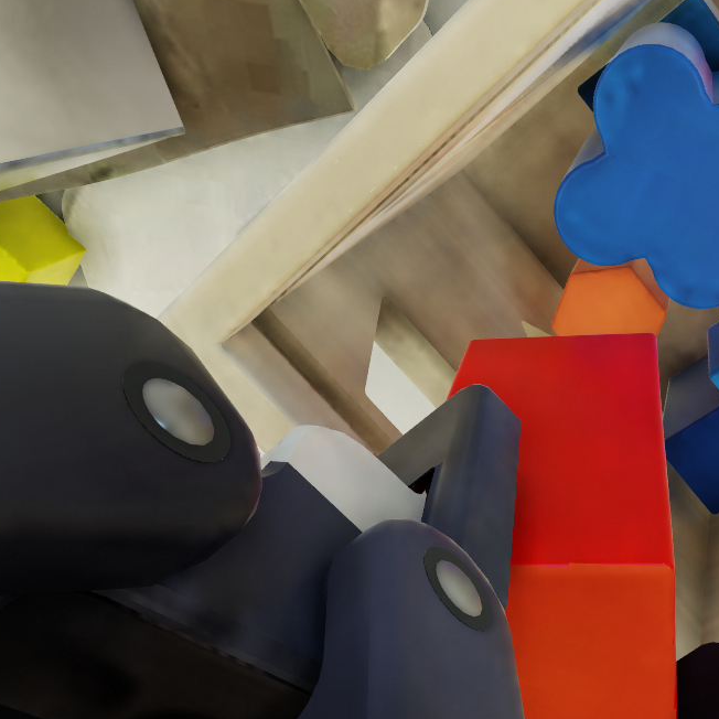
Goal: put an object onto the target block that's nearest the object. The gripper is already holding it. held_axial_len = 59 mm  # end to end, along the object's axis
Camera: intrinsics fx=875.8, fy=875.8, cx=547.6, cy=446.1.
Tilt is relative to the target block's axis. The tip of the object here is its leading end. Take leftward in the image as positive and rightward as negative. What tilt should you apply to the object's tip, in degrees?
-5°
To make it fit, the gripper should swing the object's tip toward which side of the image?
Right
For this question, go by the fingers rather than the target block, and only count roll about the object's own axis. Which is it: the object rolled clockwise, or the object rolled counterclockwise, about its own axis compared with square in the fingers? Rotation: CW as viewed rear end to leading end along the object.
Clockwise
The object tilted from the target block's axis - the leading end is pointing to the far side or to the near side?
Far side
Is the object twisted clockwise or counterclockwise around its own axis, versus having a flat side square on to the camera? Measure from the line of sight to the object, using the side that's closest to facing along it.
Counterclockwise
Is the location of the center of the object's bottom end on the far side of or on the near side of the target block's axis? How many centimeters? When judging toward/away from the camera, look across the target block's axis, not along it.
Near side, 0.90 cm
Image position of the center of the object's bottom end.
[569, 417]
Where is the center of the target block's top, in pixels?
[607, 321]
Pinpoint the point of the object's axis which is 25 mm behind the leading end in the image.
[556, 498]
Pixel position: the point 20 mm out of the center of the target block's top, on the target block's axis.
[595, 354]
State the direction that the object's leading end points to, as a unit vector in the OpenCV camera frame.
[0.09, -0.48, 0.88]
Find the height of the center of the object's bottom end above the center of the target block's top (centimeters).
6.73 cm
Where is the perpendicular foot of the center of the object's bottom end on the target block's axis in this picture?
[555, 462]
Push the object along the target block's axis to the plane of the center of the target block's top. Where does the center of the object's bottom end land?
[618, 285]
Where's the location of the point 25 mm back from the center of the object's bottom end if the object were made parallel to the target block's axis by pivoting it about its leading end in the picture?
[538, 498]
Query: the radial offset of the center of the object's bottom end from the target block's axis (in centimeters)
0.90 cm
